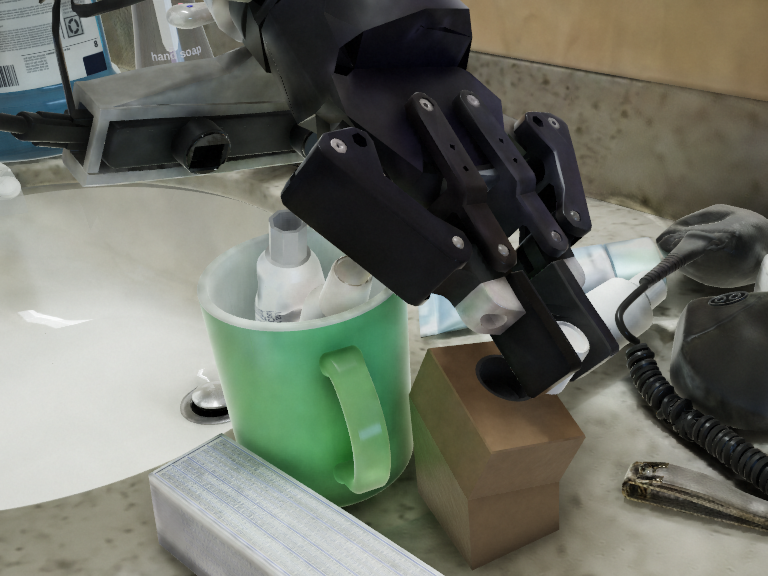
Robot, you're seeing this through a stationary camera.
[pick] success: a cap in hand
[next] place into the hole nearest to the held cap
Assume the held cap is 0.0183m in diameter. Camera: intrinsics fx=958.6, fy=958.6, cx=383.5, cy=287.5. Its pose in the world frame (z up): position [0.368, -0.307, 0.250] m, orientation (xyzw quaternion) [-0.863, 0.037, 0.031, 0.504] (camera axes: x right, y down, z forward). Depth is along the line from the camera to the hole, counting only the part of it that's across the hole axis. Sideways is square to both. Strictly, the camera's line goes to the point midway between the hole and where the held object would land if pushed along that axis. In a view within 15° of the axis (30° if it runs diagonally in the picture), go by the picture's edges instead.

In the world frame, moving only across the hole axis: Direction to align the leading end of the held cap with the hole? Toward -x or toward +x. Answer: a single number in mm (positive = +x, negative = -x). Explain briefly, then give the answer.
Move to the right ≈ -9.7 mm, along [0.83, -0.39, -0.39]
Move further from the camera ≈ -2.3 mm, along [0.43, 0.90, 0.01]
x: -9.7 × 0.83 + -2.3 × 0.43 = -9.0 mm
=> -9.0
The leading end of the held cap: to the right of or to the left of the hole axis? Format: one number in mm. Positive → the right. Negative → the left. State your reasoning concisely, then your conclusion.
Leading end at [540, 375], hole at [506, 377]
Gap along the axis ≈ 5.9 mm
Pushed straight in, it lands at [534, 386]
Its miss has a component of 28.6 px to the right
Scale that way ≈ 2.94 px/mm
Offset = 28.6 / 2.94 = 9.7 mm
=> 9.7
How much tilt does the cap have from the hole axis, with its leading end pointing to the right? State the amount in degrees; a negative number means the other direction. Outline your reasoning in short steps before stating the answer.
Leading end at [540, 375]
10 mm back along its center line: [555, 355]
If it were straight, that would be at [551, 354]
The difference has a component of 4.4 px to the right
At about 3.04 px/mm, that's 4.4 / 3.04 = 1.4 mm
Its back end leans asin(1.4 / 10) = 8° that way, so its leading end points to the left
=> -8
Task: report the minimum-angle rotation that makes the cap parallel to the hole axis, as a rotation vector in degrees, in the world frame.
[-1, -9, -1]
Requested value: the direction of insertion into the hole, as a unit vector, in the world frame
[-0.35, 0.17, -0.92]
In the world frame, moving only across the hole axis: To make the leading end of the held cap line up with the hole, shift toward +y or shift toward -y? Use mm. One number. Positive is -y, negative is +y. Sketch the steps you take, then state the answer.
Move to the right ≈ -9.7 mm, along [0.83, -0.39, -0.39]
Move further from the camera ≈ -2.3 mm, along [0.43, 0.90, 0.01]
y: -9.7 × -0.39 + -2.3 × 0.9 = 1.7 mm
=> -1.7
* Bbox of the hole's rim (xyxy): [479, 357, 534, 398]
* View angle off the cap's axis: 56°
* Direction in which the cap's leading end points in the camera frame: [-0.41, 0.70, 0.58]
